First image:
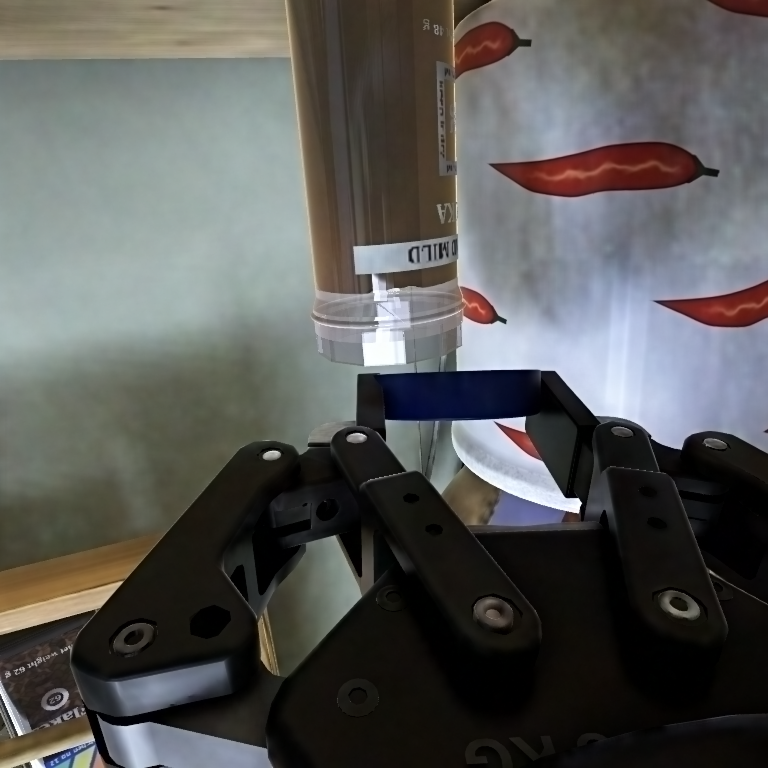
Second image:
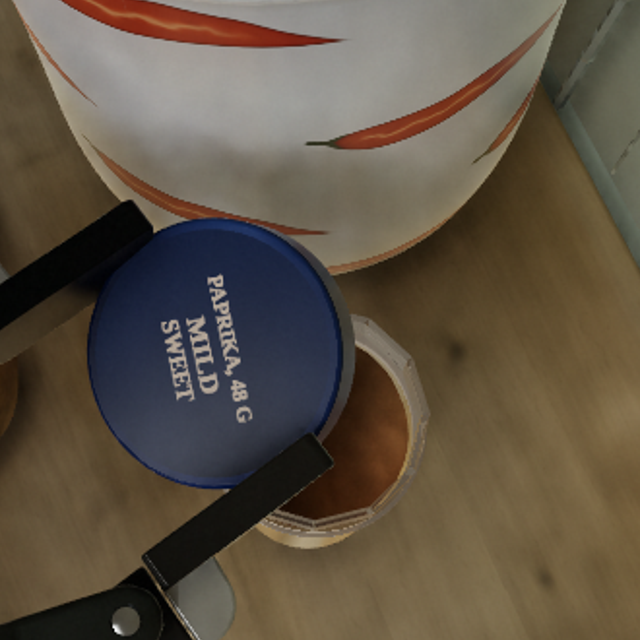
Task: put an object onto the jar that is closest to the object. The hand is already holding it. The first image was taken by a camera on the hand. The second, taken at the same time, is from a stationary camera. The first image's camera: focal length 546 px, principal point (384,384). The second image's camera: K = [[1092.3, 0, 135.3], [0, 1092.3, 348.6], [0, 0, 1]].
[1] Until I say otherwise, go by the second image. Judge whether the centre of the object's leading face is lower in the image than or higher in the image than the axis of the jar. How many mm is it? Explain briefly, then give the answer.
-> Leading end at (227,352), jar at (314,413)
Gap along the axis ≈ 8.7 mm
Pushed straight on, it lands at (230,362)
Its miss has a component of 53.9 px up in the image
Scale that way ≈ 4.91 px/mm
Offset = 53.9 / 4.91 = 11.0 mm
=> higher, 11.0 mm

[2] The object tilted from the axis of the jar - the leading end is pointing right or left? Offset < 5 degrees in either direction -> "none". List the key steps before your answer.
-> Leading end at (227,352)
10 mm back along its center line: (211,353)
If it were straight, that would be at (223,339)
The difference has a component of 12.2 px left
At about 5.39 px/mm, that's 12.2 / 5.39 = 2.3 mm
Its back end leans asin(2.3 / 10) = 13° that way, so its leading end points right
=> right

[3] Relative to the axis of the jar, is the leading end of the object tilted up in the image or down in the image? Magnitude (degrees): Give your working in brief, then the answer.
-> Leading end at (227,352)
10 mm back along its center line: (211,353)
If it were straight, that would be at (223,339)
The difference has a component of 12.4 px down in the image
At about 5.23 px/mm, that's 12.4 / 5.23 = 2.4 mm
Its back end leans asin(2.4 / 10) = 14° that way, so its leading end points up in the image
=> up, 14 degrees

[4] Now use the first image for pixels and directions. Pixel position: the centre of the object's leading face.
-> (454,372)

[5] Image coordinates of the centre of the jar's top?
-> (390,344)

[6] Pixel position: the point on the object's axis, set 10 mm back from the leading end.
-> (455,405)

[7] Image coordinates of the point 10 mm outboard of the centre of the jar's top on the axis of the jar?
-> (392,375)

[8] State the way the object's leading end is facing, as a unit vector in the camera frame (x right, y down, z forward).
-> [-0.03, -1.00, 0.00]

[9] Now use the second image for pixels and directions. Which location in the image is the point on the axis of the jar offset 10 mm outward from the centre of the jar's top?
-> (314,404)

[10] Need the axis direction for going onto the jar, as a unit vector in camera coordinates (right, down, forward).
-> [0.15, 0.23, 0.96]

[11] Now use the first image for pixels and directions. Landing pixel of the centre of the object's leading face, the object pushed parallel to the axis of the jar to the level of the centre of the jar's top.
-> (453,344)
